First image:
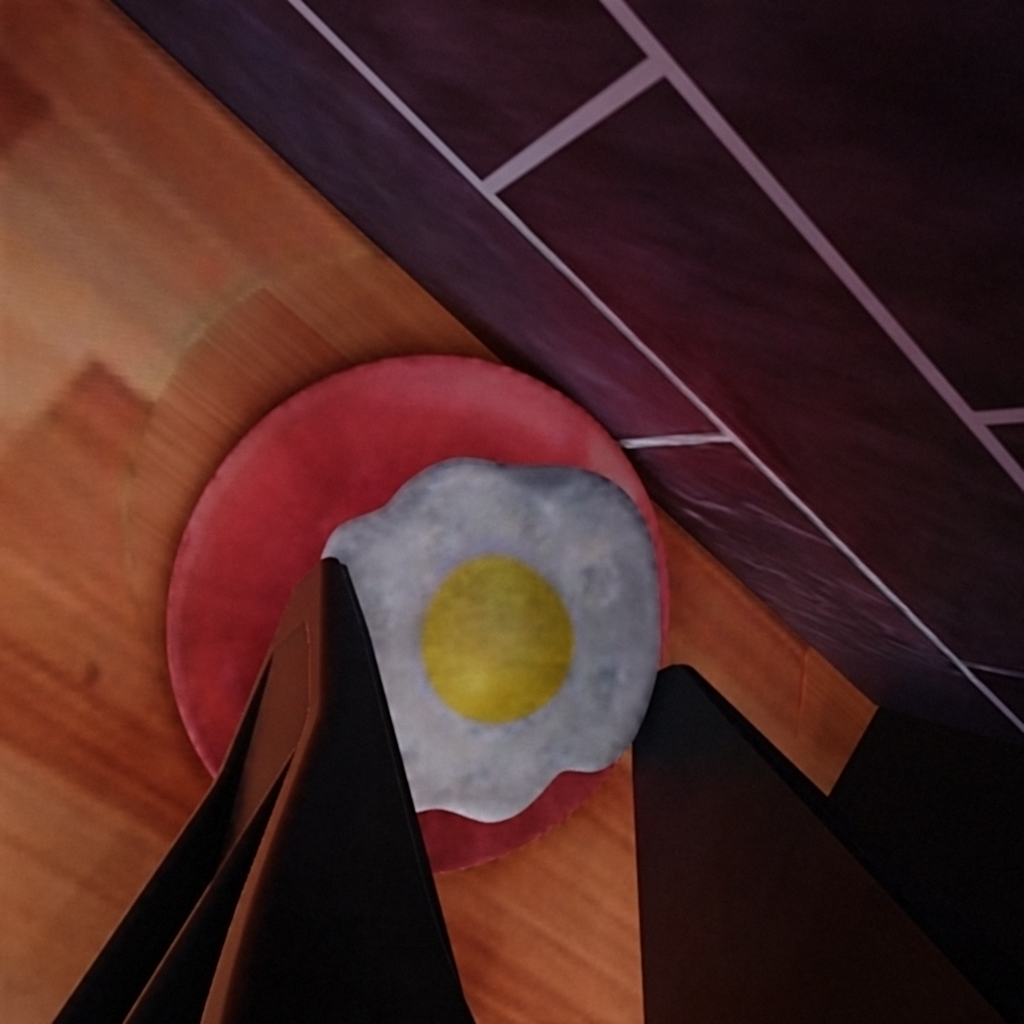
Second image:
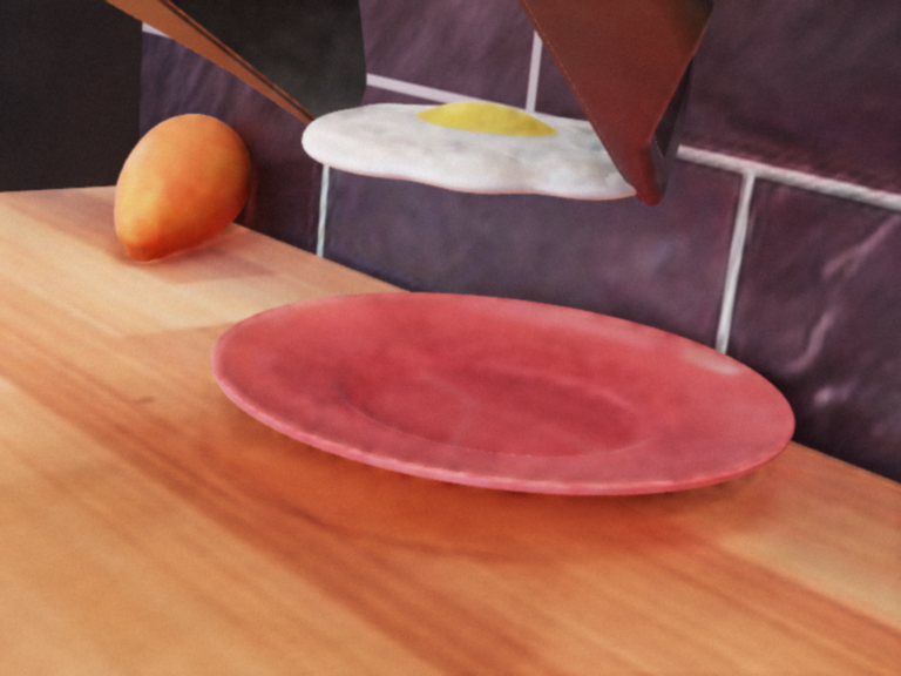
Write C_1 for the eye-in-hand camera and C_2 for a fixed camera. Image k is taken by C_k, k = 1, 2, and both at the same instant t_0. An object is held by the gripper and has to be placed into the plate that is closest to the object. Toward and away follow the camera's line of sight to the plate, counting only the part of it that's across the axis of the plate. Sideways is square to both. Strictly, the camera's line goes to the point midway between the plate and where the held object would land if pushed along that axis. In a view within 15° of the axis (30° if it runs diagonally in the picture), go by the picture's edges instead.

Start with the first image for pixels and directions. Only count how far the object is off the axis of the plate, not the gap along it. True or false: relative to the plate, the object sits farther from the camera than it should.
False

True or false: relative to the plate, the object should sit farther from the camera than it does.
True

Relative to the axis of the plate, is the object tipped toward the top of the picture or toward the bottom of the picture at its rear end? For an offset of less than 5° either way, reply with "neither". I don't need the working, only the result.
neither

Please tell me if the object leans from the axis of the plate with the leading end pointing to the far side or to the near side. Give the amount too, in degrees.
0°
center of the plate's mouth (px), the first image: (451, 620)
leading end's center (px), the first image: (484, 634)
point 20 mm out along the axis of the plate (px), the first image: (495, 636)
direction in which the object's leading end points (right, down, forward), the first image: [-0.41, -0.05, 0.91]
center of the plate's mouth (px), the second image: (506, 374)
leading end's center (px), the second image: (484, 164)
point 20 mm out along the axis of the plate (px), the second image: (520, 258)
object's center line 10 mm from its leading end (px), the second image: (490, 103)
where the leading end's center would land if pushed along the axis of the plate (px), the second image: (463, 362)
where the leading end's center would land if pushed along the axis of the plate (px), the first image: (410, 606)

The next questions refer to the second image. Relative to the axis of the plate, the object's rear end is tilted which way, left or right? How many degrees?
0°
